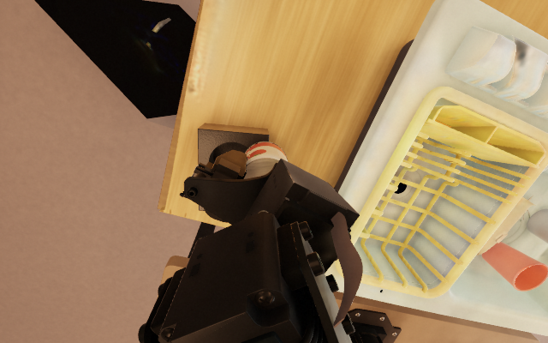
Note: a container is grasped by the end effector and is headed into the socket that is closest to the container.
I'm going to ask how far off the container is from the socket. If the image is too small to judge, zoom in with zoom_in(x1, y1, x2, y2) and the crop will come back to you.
zoom_in(170, 40, 370, 240)
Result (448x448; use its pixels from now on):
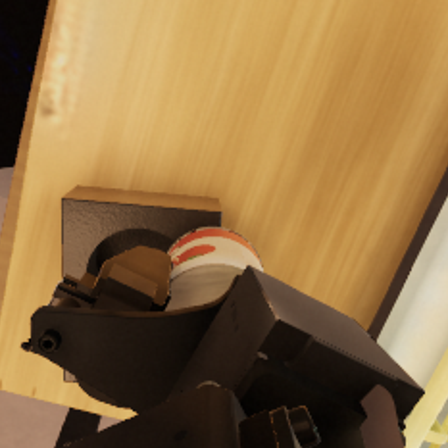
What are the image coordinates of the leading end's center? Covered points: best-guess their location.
x=212, y=276
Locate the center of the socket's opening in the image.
x=139, y=279
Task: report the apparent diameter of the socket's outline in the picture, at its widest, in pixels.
107 px
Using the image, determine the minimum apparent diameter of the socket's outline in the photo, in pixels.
99 px
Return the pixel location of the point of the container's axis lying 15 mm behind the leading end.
x=213, y=287
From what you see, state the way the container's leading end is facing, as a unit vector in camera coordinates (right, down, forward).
[-0.05, -0.35, 0.94]
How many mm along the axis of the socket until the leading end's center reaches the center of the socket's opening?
Hard to tell from this far: about 0 to 19 mm. A closer look would settle it.
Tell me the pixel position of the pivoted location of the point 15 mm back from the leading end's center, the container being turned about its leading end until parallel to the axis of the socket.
x=214, y=287
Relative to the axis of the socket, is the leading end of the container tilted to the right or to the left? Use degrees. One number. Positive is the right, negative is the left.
+1
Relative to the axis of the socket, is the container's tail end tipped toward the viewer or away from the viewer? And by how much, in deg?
toward, 1°
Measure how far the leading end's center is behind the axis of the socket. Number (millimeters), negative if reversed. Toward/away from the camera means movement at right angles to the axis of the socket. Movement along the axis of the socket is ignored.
-5.3
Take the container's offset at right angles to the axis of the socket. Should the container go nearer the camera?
No
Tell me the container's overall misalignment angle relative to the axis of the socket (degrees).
2°
